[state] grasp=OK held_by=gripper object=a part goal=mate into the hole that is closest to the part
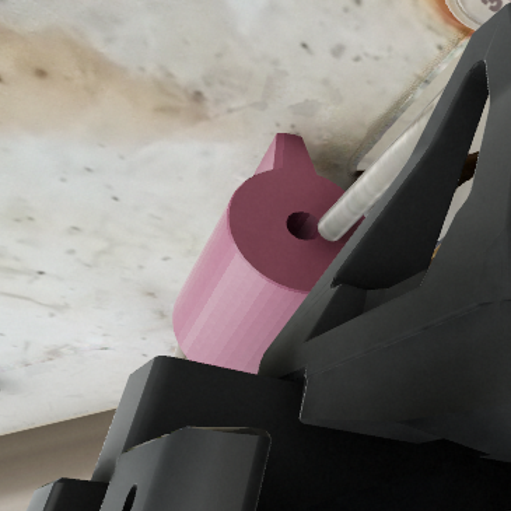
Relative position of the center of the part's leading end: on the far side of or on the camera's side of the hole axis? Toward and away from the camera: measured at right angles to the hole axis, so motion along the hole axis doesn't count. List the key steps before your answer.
Leading end at (327, 231), hole at (304, 225)
Gap along the axis ≈ 0.6 mm
Pushed straight in, it lands at (326, 232)
Its miss has a component of 6.3 px away from the camera
Scale that way ≈ 2.81 px/mm
Offset = 6.3 / 2.81 = 2.2 mm
=> Far side

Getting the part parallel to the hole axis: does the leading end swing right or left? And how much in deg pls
8 degrees right

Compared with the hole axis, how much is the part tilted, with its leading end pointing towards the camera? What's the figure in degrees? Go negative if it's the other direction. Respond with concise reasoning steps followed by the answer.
If it were straight, the part would be seen about 43° from end-on
It's seen about 43° from end-on
Its back end leans 43 - 43 = 0°
=> 0

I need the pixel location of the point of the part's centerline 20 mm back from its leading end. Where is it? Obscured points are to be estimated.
(366, 193)

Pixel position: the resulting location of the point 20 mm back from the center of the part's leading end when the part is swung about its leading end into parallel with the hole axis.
(358, 186)

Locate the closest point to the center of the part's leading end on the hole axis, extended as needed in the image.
(304, 224)
